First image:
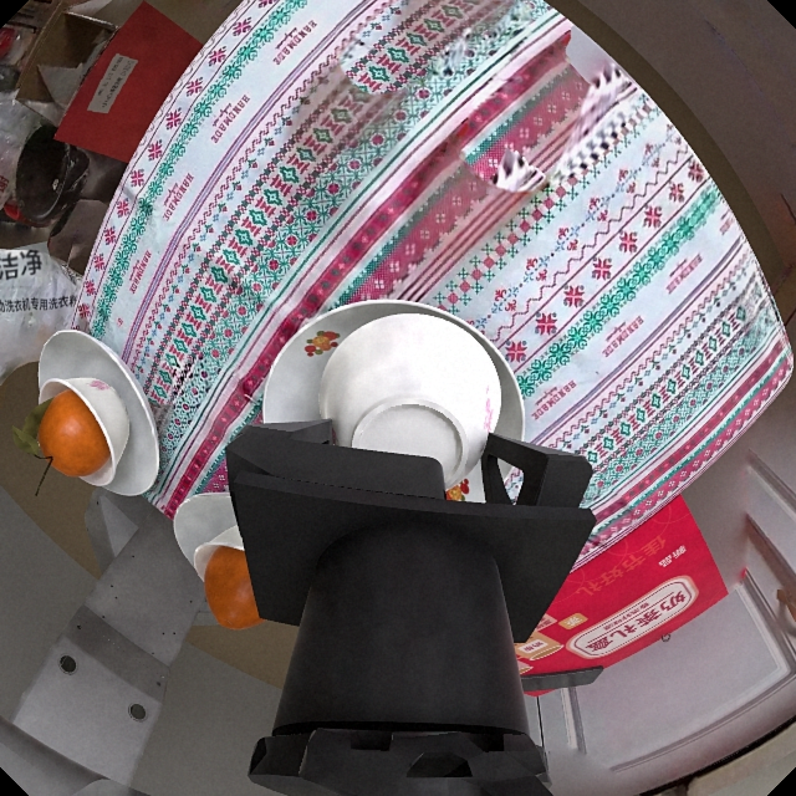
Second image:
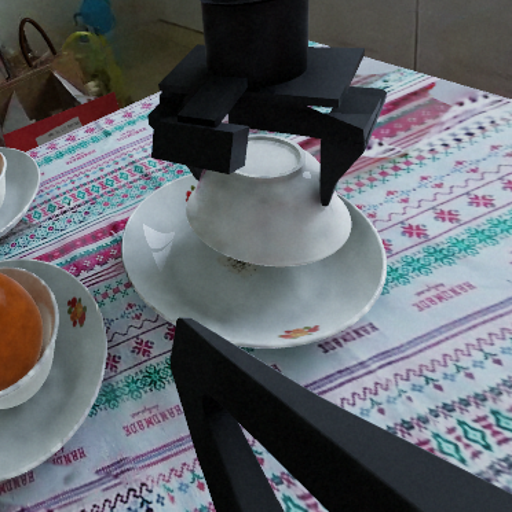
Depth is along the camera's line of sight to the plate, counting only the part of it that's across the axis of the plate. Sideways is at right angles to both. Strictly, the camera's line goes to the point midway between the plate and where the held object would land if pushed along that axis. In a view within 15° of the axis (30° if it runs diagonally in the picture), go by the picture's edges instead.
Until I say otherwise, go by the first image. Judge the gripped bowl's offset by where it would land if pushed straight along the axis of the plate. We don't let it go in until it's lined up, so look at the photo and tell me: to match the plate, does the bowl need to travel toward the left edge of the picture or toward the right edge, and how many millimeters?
Toward the left edge, 9.4 mm

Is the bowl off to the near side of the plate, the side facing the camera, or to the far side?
near

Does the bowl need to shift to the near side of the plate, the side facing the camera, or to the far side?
far

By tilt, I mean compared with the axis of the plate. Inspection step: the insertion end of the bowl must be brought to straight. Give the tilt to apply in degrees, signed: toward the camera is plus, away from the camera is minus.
4°

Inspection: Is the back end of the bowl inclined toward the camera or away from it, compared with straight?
The back end is inclined 4° toward the camera.

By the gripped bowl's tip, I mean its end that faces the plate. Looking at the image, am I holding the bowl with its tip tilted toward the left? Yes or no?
Yes
